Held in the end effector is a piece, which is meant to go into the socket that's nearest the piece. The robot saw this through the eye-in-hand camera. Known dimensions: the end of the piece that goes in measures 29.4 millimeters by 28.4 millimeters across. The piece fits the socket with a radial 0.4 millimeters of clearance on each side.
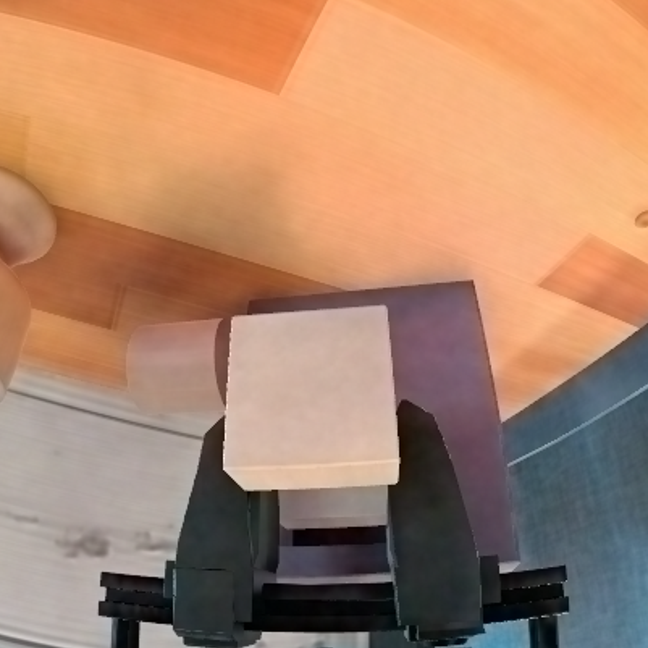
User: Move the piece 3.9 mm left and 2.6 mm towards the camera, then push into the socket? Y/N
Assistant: No. Swing the piece's rear end 5.9 degrees away from the camera, pivoting on its leading end. Then make that move, and push it straight in.
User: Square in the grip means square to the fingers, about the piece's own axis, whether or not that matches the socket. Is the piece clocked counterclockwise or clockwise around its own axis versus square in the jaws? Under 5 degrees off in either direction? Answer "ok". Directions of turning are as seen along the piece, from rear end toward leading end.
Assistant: ok
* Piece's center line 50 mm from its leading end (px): (316,407)
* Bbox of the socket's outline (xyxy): [275, 438, 385, 546]
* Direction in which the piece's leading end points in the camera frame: [0.12, 0.52, 0.84]
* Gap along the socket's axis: 3.6 mm
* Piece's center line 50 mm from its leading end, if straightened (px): (307,385)
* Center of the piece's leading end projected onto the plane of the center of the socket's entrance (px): (339,479)
